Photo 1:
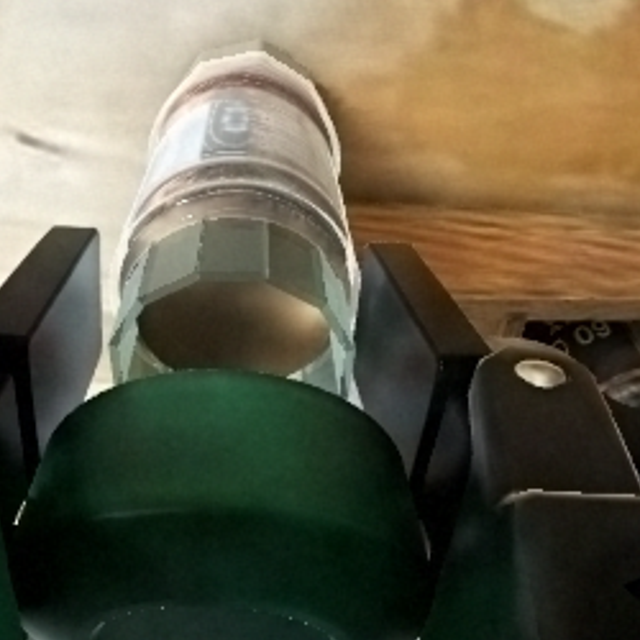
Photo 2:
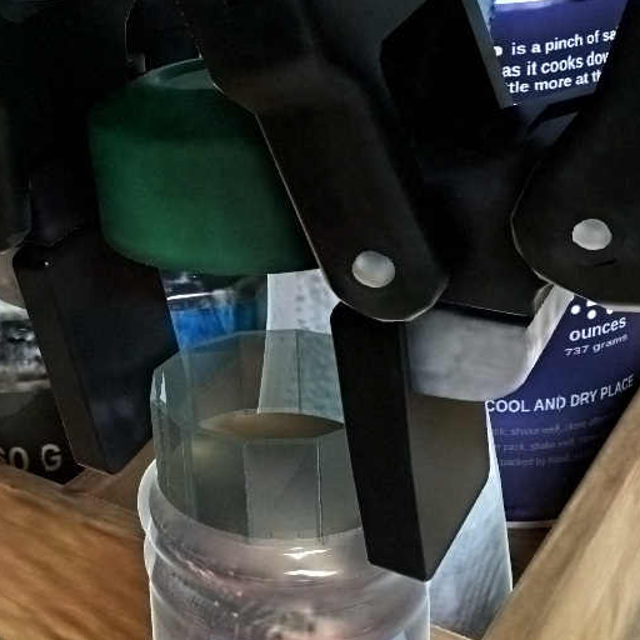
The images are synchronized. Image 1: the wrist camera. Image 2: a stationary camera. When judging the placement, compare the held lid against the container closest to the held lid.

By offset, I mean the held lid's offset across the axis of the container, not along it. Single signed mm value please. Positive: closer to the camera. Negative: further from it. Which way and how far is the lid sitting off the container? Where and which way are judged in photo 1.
3

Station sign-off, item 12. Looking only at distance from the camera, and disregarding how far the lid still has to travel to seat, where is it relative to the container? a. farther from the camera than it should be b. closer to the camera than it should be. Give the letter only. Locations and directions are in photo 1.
b

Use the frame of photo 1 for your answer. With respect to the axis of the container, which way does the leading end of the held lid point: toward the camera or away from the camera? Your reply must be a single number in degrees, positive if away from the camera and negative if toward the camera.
0
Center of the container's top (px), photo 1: [231, 373]
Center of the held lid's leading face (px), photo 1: [222, 500]
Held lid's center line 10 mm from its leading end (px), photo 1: [218, 577]
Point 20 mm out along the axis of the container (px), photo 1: [226, 485]
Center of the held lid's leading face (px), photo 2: [256, 219]
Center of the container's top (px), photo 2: [273, 380]
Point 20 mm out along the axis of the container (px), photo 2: [266, 244]
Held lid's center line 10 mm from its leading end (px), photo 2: [253, 143]
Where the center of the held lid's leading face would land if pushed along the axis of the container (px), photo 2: [266, 389]
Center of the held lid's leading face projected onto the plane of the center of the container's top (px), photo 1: [229, 358]

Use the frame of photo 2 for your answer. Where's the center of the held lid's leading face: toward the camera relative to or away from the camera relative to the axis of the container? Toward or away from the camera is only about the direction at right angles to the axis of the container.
Toward

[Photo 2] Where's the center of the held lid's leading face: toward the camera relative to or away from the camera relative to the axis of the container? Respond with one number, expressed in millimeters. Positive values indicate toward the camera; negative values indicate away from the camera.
2
